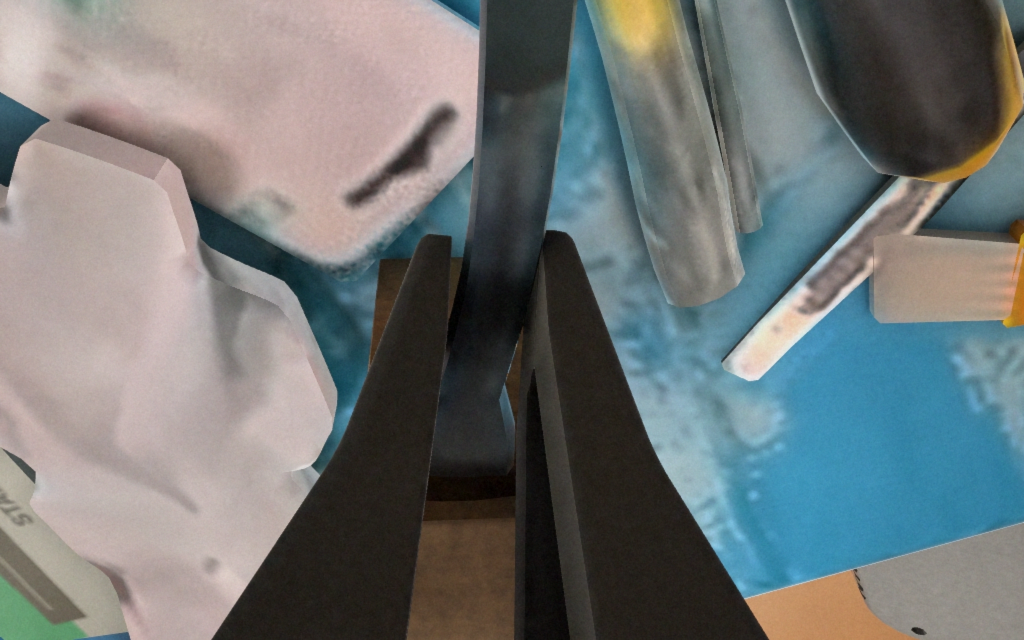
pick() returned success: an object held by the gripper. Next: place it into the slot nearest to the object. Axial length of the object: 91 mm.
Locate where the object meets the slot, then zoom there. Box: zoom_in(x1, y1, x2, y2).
zoom_in(180, 10, 730, 560)
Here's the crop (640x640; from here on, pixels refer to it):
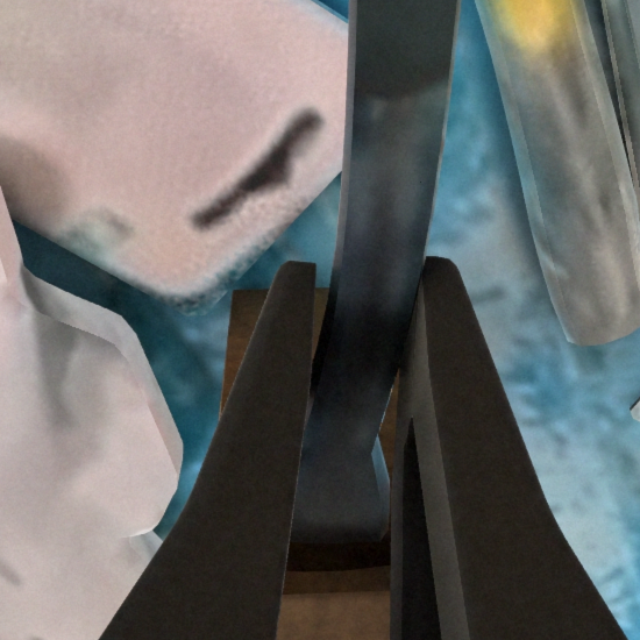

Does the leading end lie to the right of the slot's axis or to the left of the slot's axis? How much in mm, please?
0.4 mm left

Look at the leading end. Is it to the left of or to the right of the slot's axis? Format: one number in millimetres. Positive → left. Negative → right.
0.4

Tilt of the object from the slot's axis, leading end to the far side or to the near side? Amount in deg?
21 deg to the far side

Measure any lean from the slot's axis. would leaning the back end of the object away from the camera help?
yes

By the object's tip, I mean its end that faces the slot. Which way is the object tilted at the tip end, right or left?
Left

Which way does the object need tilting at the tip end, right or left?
Right

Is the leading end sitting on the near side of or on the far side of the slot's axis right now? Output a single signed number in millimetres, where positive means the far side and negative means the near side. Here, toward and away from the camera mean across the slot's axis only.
0.1

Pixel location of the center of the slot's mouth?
[325, 545]

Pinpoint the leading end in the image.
[321, 524]

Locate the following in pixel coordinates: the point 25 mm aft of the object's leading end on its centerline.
[333, 411]

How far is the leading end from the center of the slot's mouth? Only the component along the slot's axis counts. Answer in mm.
3.5 mm

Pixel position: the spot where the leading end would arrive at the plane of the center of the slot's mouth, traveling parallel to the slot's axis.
[321, 545]

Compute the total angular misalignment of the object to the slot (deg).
21
